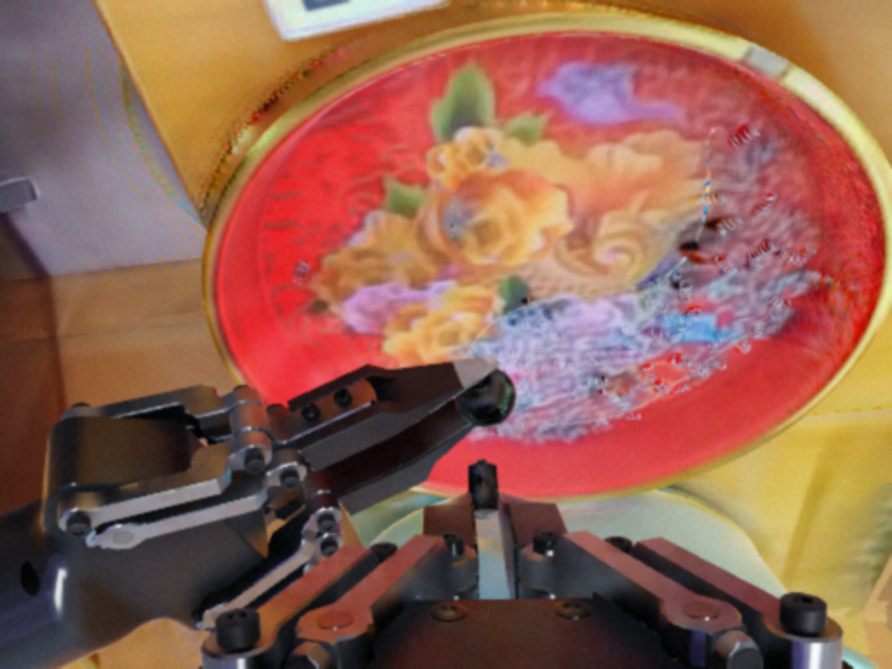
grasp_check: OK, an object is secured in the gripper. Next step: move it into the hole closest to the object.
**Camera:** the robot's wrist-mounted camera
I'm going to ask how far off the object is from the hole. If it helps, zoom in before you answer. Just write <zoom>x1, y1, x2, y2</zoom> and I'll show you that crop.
<zoom>390, 370, 580, 560</zoom>
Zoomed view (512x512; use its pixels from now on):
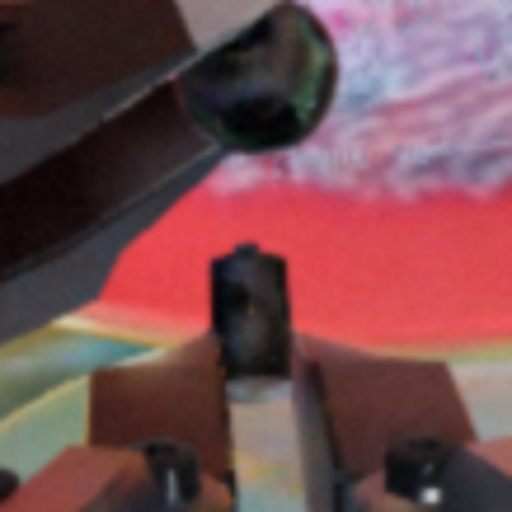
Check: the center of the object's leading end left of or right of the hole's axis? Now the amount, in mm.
1.7 mm left
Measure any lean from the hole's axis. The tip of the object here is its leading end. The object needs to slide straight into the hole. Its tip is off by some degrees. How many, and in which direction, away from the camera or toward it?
13 degrees, toward the camera.
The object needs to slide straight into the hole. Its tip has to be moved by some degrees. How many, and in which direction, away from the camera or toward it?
13 degrees, away from the camera.
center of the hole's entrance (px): (259, 123)
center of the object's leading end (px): (247, 245)
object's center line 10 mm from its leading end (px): (251, 339)
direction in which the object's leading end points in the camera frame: [-0.03, -0.88, 0.48]
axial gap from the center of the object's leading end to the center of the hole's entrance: 15.6 mm
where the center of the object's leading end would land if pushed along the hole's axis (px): (243, 122)
